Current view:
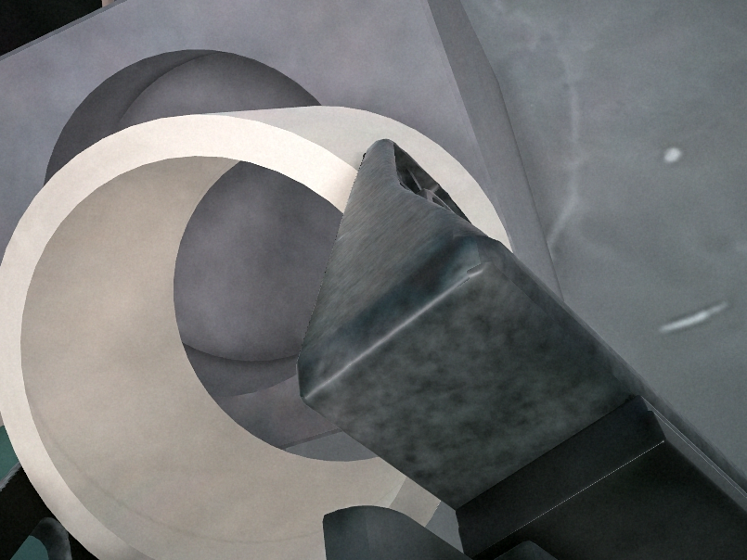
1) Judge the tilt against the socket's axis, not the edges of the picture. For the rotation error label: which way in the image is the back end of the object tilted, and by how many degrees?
Left, 5°
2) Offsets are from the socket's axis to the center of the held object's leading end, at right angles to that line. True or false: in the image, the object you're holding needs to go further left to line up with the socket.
True
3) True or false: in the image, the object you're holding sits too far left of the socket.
False
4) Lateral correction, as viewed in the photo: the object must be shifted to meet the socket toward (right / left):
Left
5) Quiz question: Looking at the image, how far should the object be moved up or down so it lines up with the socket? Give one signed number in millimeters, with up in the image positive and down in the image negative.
+10 mm
